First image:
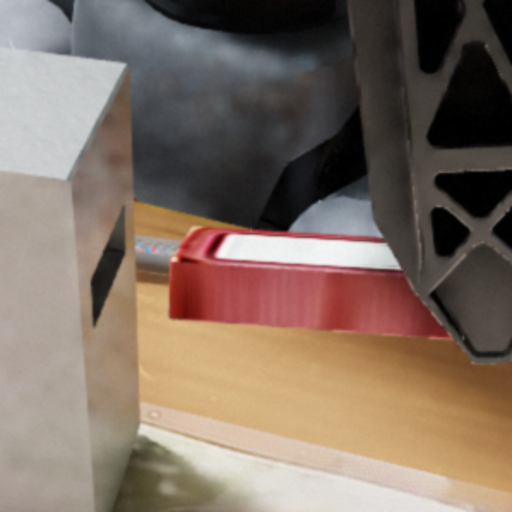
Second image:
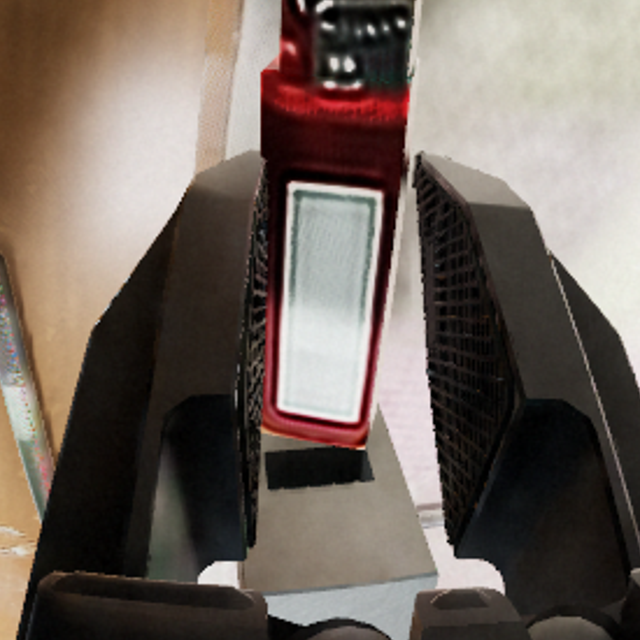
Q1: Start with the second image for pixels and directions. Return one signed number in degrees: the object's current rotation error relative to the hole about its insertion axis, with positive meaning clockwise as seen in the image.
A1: 23
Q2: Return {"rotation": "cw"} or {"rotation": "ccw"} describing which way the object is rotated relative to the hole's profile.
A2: {"rotation": "cw"}
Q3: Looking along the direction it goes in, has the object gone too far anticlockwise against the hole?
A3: No
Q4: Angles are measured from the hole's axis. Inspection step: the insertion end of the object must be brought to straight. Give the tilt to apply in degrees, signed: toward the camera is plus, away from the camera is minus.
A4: 6°
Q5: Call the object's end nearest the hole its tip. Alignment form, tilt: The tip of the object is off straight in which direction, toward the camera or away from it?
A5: The tip is off straight by 6° away from the camera.
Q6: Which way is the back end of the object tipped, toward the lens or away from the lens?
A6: Toward the lens
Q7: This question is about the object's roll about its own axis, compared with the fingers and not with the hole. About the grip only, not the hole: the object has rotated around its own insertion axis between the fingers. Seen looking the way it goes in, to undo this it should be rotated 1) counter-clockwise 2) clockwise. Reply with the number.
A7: 1
